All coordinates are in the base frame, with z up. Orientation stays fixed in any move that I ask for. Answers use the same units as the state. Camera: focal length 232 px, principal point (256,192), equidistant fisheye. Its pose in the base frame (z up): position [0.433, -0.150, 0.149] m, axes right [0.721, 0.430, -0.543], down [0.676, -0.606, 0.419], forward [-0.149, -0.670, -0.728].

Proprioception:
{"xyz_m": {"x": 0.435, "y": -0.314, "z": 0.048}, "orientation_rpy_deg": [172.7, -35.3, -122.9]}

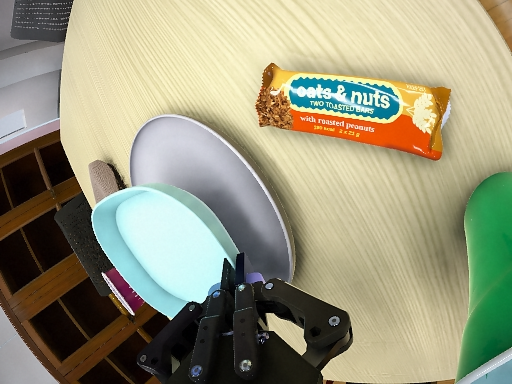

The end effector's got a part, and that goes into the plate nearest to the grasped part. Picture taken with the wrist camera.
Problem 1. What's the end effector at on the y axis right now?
-0.314 m
